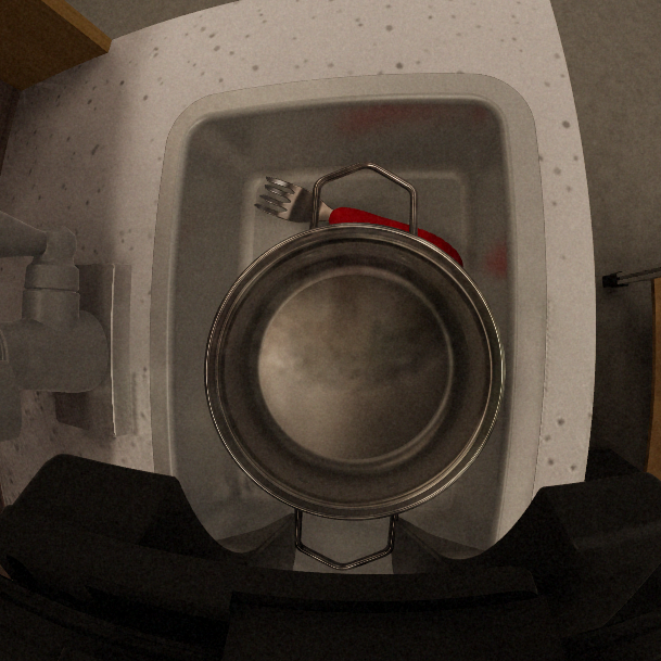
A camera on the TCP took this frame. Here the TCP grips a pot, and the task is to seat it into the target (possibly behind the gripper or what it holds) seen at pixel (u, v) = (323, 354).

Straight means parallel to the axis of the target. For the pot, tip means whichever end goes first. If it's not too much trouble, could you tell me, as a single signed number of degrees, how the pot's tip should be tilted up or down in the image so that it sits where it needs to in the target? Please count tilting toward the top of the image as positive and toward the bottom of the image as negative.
+2°
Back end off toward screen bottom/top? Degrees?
Toward screen top, 2°
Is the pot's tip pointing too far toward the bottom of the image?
Yes
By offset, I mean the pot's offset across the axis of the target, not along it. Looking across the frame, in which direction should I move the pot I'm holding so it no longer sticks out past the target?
To the left.
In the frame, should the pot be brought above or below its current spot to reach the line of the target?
Above
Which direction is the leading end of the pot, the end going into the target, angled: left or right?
left
